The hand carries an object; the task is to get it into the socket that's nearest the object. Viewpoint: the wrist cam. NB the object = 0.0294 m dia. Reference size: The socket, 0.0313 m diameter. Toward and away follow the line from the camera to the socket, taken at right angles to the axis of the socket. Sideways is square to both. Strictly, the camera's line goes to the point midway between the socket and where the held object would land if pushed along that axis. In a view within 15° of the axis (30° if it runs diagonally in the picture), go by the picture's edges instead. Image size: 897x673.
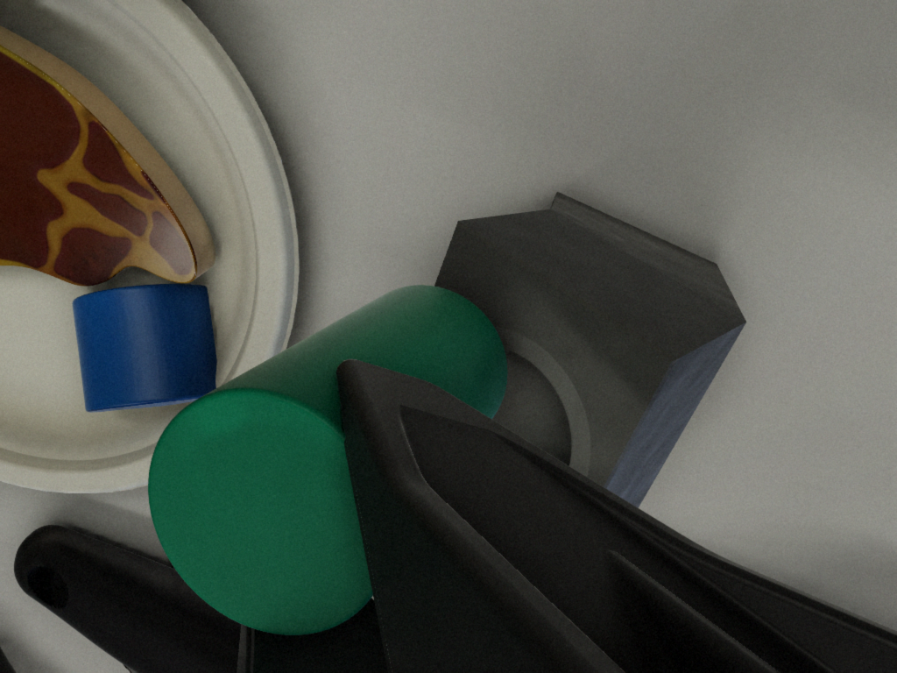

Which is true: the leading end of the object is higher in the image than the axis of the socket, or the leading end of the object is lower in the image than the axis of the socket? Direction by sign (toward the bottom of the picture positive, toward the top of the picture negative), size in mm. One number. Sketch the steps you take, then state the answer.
Leading end at [426, 366], socket at [496, 429]
Gap along the axis ≈ 9.6 mm
Pushed straight in, it lands at [459, 355]
Its miss has a component of 83.0 px toward the top of the picture
Scale that way ≈ 5.44 px/mm
Offset = 83.0 / 5.44 = 15.3 mm
=> -15.3
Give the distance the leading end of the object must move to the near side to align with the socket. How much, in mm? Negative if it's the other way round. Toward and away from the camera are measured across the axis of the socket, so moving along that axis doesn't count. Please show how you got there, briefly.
Leading end at [426, 366], socket at [496, 429]
Gap along the axis ≈ 9.6 mm
Pushed straight in, it lands at [459, 355]
Its miss has a component of 5.5 px to the far side
Scale that way ≈ 4.23 px/mm
Offset = 5.5 / 4.23 = 1.3 mm
=> 1.3
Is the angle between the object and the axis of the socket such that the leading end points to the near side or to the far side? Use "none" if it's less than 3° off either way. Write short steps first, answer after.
If it were straight, the object would be seen about 41° from end-on
It's seen about 24° from end-on
Its back end leans 41 - 24 = 17° to the near side, so its leading end points to the far side
=> Far side
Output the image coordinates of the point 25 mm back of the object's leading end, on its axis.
[375, 413]
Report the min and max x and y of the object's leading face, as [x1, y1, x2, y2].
[349, 284, 507, 444]
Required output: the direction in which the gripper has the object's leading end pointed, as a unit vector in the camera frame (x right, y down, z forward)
[0.28, -0.25, 0.93]
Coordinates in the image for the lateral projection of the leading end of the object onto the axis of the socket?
[465, 444]
